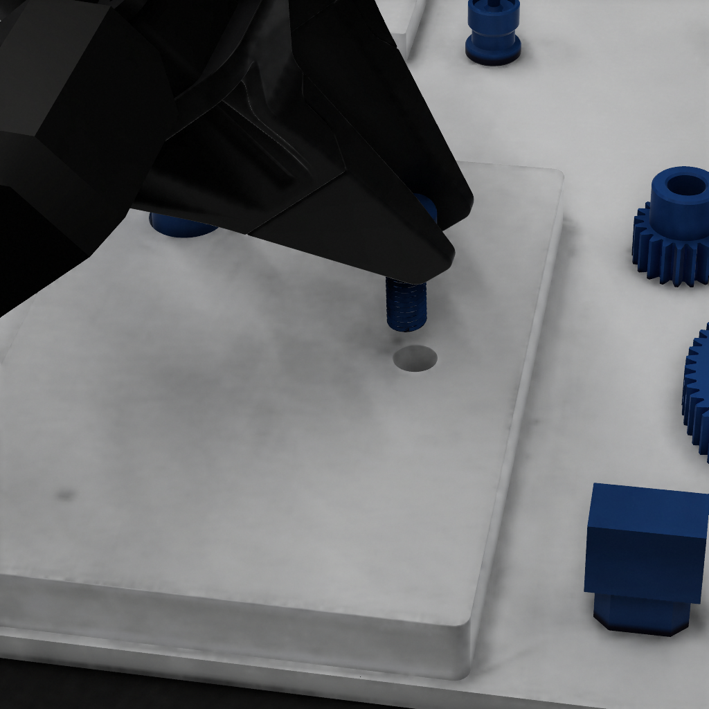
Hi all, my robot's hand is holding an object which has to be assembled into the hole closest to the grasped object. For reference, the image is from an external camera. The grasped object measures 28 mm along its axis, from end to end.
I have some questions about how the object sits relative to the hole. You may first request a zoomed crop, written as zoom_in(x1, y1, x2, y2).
zoom_in(310, 270, 450, 410)
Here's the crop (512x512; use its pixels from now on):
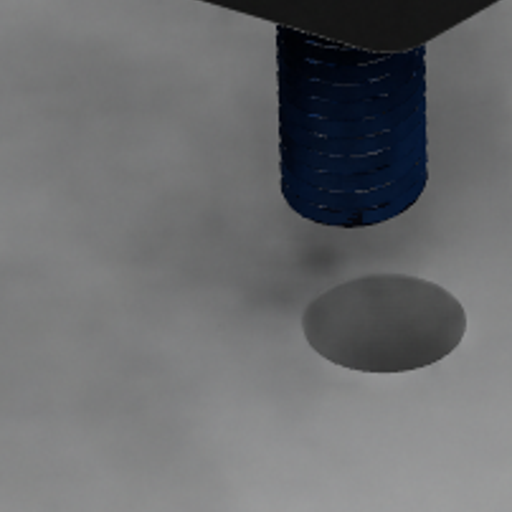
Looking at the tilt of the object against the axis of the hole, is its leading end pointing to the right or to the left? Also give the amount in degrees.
Right, 1°
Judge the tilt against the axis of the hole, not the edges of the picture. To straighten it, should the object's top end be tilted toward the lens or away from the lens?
Away from the lens, 4 degrees.
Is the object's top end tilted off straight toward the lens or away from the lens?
Toward the lens, 4 degrees.
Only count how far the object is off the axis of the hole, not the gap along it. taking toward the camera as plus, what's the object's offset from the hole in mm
-3 mm
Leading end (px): (354, 183)
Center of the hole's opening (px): (384, 321)
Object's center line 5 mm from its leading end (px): (352, 114)
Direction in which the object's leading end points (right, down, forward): [0.03, 0.75, 0.66]
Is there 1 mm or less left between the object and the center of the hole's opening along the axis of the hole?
No
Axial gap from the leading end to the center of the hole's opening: 7 mm
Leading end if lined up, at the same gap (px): (383, 220)
